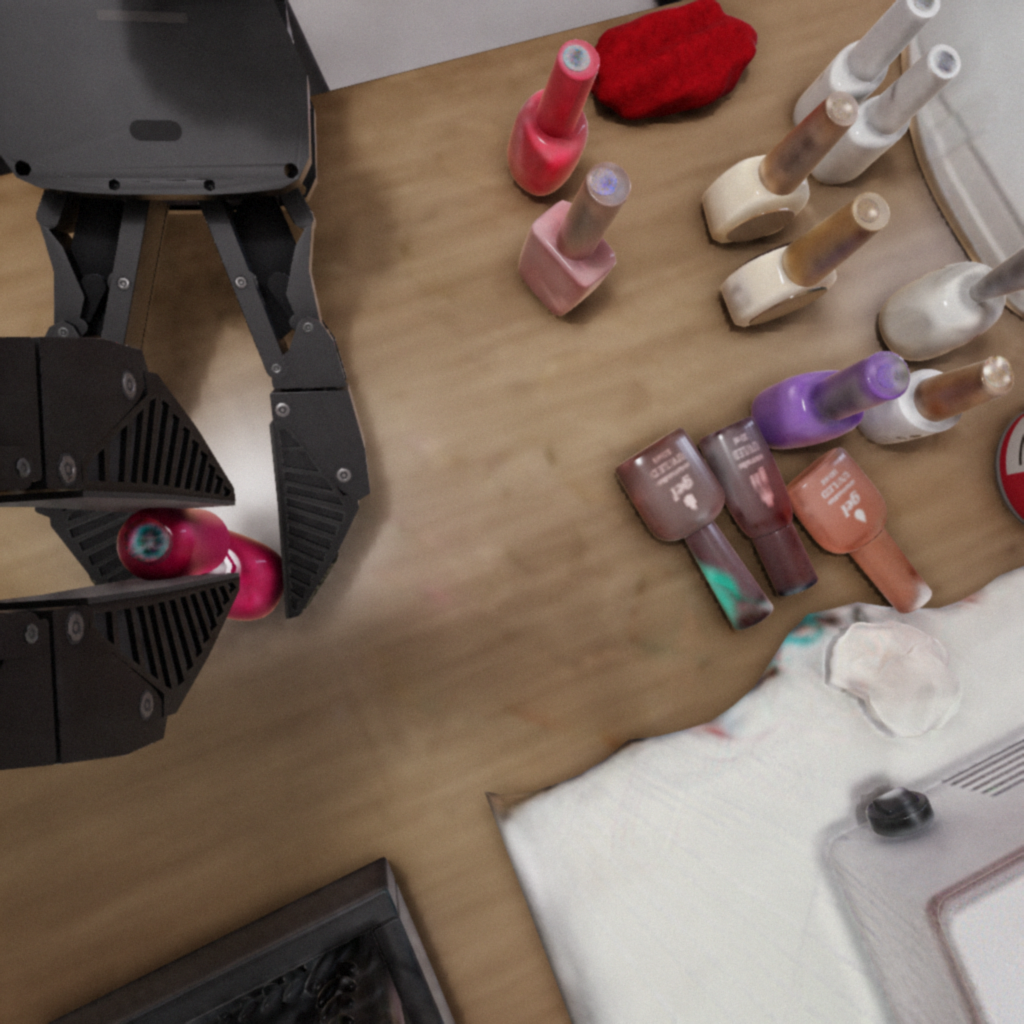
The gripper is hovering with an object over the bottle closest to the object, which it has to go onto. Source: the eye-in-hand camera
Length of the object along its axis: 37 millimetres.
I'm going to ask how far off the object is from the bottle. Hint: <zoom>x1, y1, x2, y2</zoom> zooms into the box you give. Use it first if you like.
<zoom>110, 490, 280, 660</zoom>
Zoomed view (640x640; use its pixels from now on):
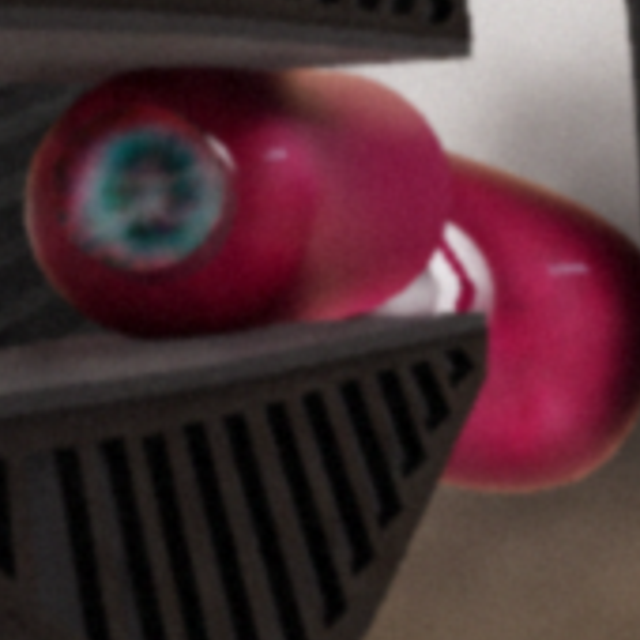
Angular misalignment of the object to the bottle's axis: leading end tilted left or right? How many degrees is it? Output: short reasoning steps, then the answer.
Leading end at [326, 194]
30 mm back along its center line: [188, 202]
If it were straight, that would be at [230, 161]
The difference has a component of 41.0 px left
At about 16.78 px/mm, that's 41.0 / 16.78 = 2.4 mm
Its back end leans asin(2.4 / 30) = 5° that way, so its leading end points right
Answer: right, 5°
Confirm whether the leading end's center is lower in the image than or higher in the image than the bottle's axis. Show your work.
Leading end at [326, 194], bottle at [373, 297]
Gap along the axis ≈ 31.1 mm
Pushed straight on, it lands at [403, 220]
Its miss has a component of 77.0 px up in the image
Scale that way ≈ 12.19 px/mm
Offset = 77.0 / 12.19 = 6.3 mm
Answer: higher
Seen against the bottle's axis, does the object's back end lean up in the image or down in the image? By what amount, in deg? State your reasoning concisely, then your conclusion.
Leading end at [326, 194]
30 mm back along its center line: [188, 202]
If it were straight, that would be at [230, 161]
The difference has a component of 41.3 px down in the image
At about 15.87 px/mm, that's 41.3 / 15.87 = 2.6 mm
Its back end leans asin(2.6 / 30) = 5° that way, so its leading end points up in the image
Answer: down, 5°
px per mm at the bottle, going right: 12.8
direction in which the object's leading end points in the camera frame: [-0.09, 0.02, 1.00]
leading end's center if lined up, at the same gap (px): [292, 281]
